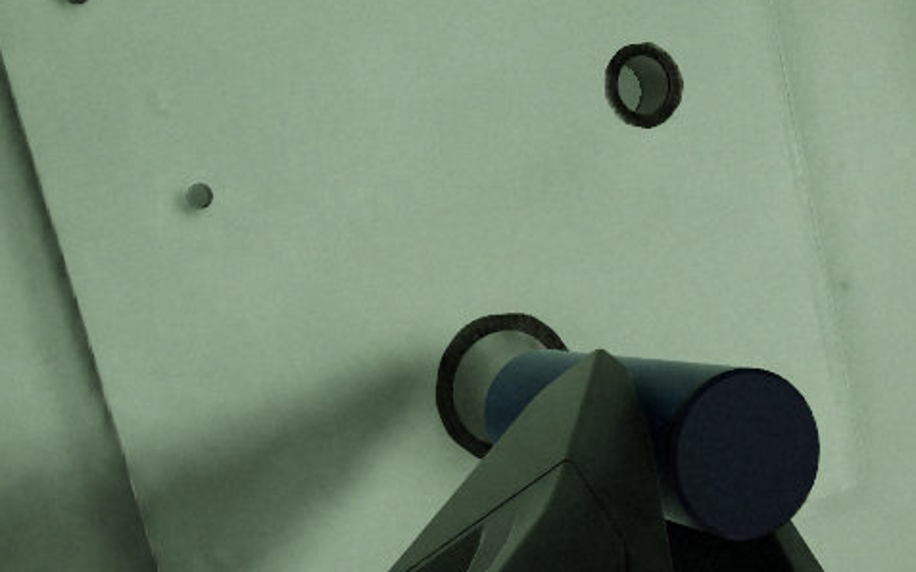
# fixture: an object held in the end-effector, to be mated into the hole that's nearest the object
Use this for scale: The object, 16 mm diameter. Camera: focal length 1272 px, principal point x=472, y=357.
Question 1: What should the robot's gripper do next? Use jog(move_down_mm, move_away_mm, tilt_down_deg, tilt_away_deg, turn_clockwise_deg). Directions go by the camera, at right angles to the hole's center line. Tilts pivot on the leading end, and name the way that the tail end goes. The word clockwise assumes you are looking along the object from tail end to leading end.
jog(-1.5, 4.1, 3, 1, 0)
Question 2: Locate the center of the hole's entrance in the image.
x=508, y=388
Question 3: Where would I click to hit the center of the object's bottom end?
x=541, y=411
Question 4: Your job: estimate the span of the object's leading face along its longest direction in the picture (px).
124 px
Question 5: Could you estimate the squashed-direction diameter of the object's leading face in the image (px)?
114 px
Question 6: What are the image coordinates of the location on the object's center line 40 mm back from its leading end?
x=698, y=444
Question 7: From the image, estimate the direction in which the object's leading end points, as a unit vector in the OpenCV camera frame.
[-0.33, -0.04, 0.94]
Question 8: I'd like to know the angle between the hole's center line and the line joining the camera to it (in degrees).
22°
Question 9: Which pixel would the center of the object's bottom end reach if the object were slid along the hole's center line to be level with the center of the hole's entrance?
x=480, y=390
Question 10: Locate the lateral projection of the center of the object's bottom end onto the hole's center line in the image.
x=573, y=408
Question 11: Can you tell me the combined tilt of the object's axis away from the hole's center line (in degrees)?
3°
